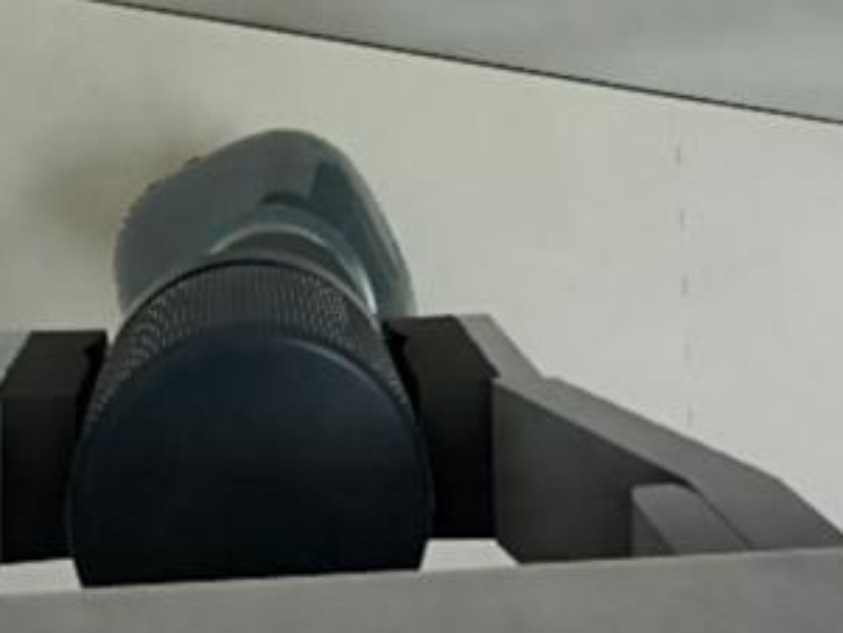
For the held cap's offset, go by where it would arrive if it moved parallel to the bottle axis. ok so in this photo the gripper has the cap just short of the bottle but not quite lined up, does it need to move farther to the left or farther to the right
farther to the right
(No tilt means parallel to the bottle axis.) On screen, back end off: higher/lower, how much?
Lower, 15°
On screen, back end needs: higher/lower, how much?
Higher, 15°
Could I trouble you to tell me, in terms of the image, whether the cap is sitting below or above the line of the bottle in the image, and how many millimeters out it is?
Below, 2 mm
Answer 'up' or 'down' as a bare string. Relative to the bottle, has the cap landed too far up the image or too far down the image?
down
